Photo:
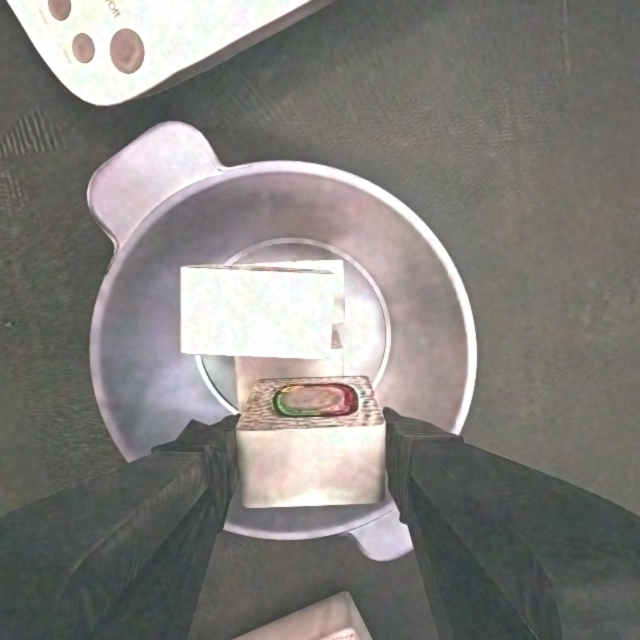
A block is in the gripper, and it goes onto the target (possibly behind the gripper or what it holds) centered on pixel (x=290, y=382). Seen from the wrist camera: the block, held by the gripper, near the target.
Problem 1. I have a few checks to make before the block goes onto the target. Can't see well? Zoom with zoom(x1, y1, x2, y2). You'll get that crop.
zoom(140, 210, 440, 510)
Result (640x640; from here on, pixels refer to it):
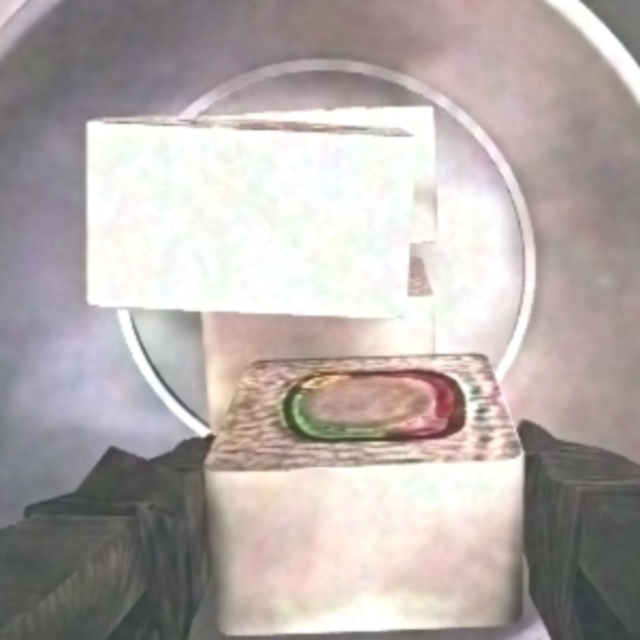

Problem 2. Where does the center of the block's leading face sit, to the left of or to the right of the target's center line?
Right

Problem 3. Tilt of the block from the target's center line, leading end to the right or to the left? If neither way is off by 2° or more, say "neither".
neither

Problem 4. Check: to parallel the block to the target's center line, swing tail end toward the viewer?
Yes

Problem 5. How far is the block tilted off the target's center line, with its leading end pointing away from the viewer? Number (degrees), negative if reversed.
-4

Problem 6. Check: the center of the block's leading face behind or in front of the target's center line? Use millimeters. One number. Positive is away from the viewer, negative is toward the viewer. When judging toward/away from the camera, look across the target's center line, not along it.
7.6

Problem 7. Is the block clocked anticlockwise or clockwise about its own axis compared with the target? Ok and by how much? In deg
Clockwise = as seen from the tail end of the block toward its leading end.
1° clockwise
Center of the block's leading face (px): [370, 418]
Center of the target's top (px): [321, 367]
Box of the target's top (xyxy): [201, 294, 437, 438]
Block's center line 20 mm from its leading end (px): [370, 480]
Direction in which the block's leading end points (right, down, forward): [-0.01, -0.21, 0.98]
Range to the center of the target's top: 14.2 cm
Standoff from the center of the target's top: 2.3 mm
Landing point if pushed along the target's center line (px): [370, 413]
